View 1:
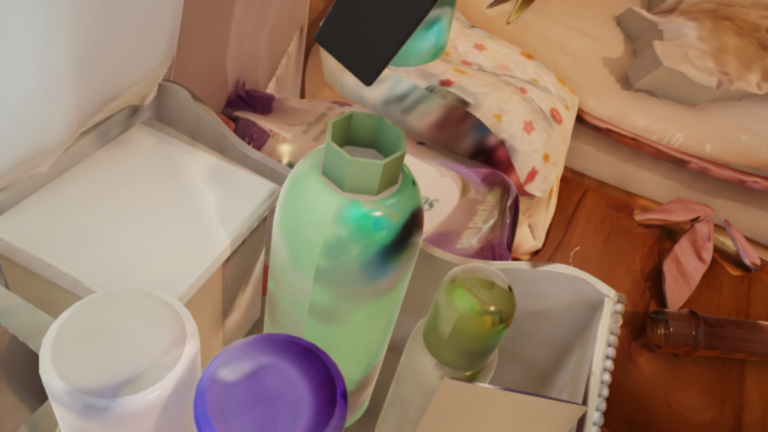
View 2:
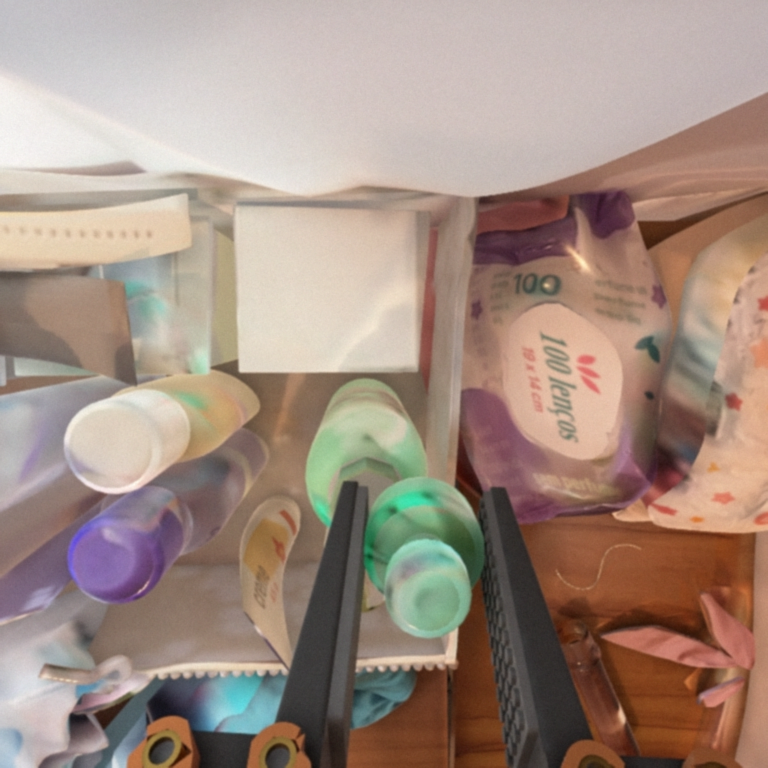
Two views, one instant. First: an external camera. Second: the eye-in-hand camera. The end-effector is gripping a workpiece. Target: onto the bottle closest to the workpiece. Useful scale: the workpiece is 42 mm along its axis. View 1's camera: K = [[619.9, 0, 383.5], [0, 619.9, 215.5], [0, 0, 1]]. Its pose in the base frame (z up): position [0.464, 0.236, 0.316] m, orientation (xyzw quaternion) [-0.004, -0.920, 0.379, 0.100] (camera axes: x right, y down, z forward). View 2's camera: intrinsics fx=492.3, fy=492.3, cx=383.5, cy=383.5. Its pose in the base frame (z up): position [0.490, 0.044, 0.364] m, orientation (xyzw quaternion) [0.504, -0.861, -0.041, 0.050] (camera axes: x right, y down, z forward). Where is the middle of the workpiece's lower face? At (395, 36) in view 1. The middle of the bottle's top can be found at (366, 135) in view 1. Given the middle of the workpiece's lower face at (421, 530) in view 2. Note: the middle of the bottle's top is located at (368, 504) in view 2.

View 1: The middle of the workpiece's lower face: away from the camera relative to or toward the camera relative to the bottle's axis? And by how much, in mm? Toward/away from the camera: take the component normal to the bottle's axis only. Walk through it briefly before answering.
View 1: leading end at (395, 36), bottle at (366, 135)
View 2: leading end at (421, 530), bottle at (368, 504)
Let g be the gap along the axis, d the offset away from view 1's camera, and s the offset to the right in view 1
s ≈ 2.5 mm
In view 1 it looks 32.3 mm out along the axis: 0.8 g + 0.6 d = 32.3
In view 2 it looks 15.7 mm across the axis (right is positive): 0.96 d + 0.27 s = 15.7
Solving: g = 28.6 mm, d = 15.7 mm
Answer: away, 15.7 mm

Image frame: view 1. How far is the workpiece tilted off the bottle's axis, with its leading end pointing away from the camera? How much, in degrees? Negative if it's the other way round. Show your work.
Leading end at (395, 36)
10 mm back along its center line: (399, 8)
If it were straight, that would be at (402, 7)
The difference has a component of 1.0 px toward the camera
At about 1.48 px/mm, that's 1.0 / 1.48 = 0.7 mm
Its rear end leans asin(0.7 / 10) = 4° that way, so its leading end points away from the camera
Answer: 4
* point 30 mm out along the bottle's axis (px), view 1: (383, 56)
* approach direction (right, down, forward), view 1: [-0.18, 0.70, 0.69]
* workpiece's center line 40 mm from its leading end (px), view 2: (428, 596)
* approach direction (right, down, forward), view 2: [-0.05, -0.12, 0.99]
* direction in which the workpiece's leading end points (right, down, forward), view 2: [0.04, -0.07, 1.00]
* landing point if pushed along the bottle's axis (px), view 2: (411, 497)
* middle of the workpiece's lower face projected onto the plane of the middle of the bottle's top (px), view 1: (379, 111)

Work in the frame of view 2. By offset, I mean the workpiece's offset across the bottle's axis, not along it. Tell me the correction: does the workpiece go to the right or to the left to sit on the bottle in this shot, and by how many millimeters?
To the left, 15.8 millimeters

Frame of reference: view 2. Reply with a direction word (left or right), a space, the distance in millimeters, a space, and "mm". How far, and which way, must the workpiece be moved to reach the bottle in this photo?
left 15.8 mm
